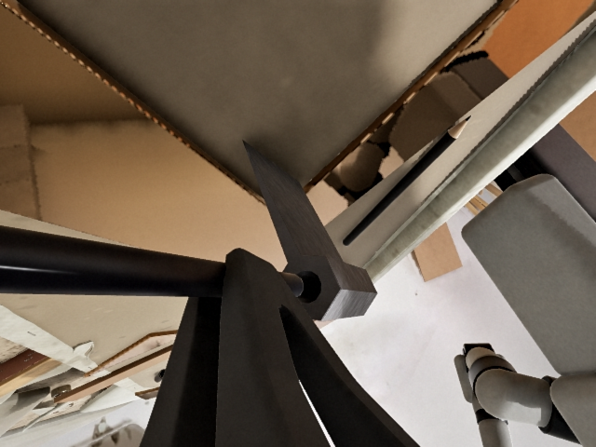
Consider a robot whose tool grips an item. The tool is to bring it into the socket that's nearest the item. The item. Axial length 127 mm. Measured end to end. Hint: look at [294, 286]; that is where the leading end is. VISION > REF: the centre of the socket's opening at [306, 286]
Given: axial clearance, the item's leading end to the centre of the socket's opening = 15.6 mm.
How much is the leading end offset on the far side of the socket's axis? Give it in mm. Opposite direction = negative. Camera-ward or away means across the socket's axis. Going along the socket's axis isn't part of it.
-3
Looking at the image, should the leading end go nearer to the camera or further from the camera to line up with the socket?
further
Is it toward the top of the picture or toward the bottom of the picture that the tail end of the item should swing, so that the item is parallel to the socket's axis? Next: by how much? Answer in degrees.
0 degrees
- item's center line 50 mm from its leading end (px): [176, 275]
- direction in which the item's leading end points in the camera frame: [0.41, 0.20, 0.89]
